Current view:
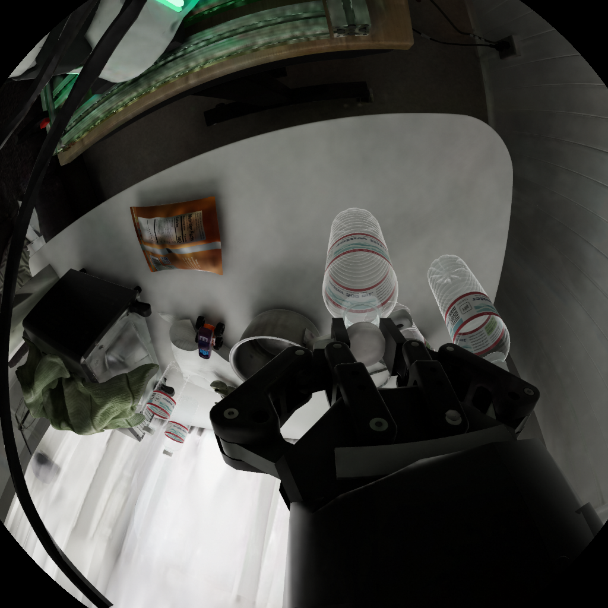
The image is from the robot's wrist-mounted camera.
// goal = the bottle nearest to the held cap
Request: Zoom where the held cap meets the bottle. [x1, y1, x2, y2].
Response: [310, 270, 410, 370]
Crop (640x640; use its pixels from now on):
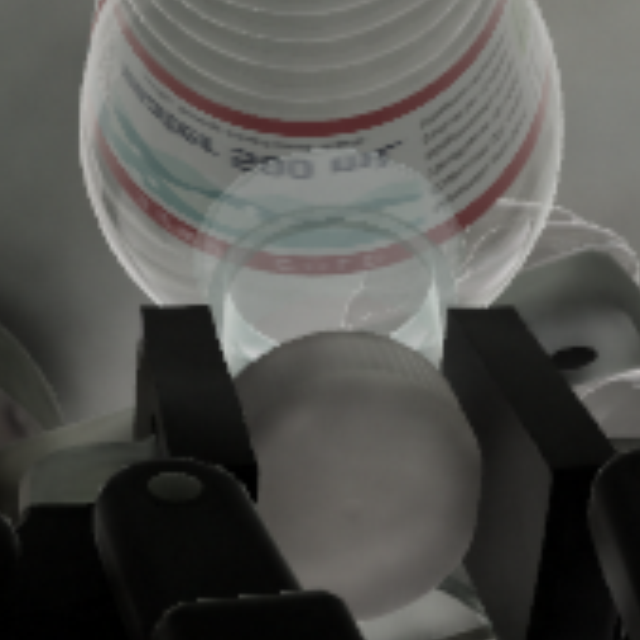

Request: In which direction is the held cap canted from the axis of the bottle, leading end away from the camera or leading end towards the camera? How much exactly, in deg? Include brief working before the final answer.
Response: If it were straight, the held cap would be seen about 46° from end-on
It's seen about 29° from end-on
Its tail end leans 46 - 29 = 17° towards the camera, so its leading end points away from the camera
So: away, 17°

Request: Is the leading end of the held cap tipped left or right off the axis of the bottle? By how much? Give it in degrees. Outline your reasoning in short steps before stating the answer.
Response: Leading end at [332, 457]
10 mm back along its center line: [350, 504]
If it were straight, that would be at [334, 531]
The difference has a component of 16.8 px right
At about 10.4 px/mm, that's 16.8 / 10.4 = 1.6 mm
Its tail end leans asin(1.6 / 10) = 9° that way, so its leading end points left
So: left, 9°

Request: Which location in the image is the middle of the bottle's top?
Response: [331, 314]

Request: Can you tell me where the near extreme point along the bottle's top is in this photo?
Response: [326, 211]

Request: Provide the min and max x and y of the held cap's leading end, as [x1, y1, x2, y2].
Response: [196, 330, 464, 575]

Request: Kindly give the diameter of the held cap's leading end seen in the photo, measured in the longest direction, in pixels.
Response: 273 px

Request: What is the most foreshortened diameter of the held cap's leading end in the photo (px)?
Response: 238 px

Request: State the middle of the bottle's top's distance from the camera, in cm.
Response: 18.3 cm

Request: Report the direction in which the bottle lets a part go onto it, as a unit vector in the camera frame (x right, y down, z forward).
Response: [0.14, -0.61, 0.78]

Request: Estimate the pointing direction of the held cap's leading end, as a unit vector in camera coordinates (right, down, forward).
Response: [0.03, -0.31, 0.95]

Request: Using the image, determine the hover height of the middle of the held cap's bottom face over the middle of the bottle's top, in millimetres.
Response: 22.1 mm

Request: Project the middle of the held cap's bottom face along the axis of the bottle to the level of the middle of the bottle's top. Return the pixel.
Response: [325, 313]
